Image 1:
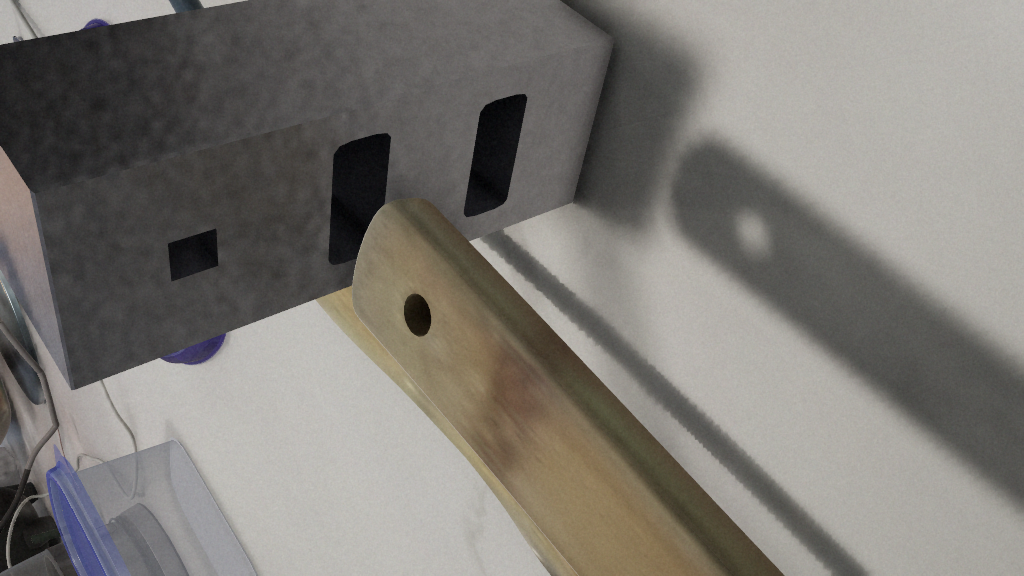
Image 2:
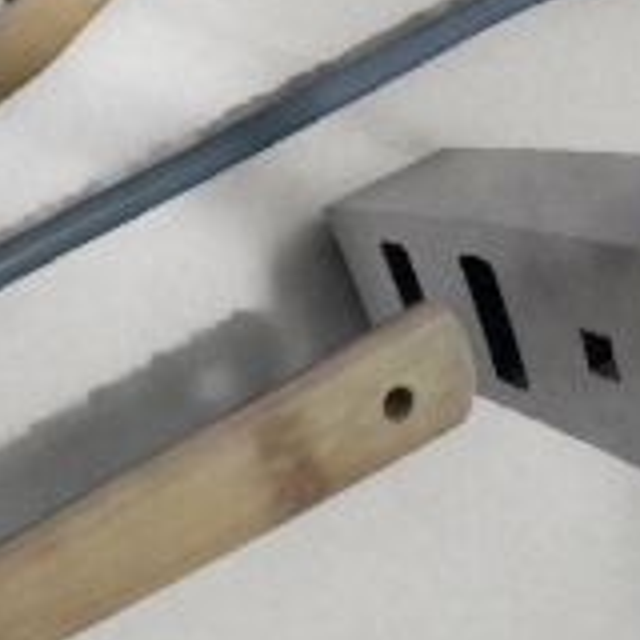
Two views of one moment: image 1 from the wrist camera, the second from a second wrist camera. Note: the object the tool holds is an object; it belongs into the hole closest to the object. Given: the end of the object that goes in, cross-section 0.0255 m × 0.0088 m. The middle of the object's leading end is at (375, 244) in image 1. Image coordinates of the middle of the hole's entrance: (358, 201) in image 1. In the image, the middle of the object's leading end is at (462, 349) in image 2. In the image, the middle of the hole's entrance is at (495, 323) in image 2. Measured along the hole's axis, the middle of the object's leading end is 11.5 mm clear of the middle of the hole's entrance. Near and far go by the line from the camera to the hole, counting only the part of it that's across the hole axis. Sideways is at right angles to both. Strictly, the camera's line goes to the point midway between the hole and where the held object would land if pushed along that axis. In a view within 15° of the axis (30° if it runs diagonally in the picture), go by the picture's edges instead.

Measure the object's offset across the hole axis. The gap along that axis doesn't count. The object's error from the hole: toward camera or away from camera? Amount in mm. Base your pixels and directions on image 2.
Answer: Toward camera, 3 mm.
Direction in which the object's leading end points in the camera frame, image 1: [-0.61, -0.61, 0.51]
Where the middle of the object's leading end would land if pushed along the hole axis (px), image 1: (341, 207)
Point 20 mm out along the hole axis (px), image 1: (419, 265)

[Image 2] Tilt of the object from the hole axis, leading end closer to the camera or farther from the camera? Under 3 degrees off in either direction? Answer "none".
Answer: none
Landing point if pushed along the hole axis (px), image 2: (505, 325)

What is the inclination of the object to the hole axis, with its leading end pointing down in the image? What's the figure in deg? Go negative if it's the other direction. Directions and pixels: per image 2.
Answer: 0
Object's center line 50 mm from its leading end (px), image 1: (551, 437)
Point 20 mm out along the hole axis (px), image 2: (419, 365)
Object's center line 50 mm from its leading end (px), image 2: (250, 468)
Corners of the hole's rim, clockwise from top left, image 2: (455, 253), (490, 259), (531, 394), (498, 380)

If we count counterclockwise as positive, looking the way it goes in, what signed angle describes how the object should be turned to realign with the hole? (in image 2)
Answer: 13°

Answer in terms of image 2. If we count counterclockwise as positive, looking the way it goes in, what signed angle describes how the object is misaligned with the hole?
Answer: -13°

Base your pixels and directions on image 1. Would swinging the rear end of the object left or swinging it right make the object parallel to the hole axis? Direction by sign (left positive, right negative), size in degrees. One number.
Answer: -1
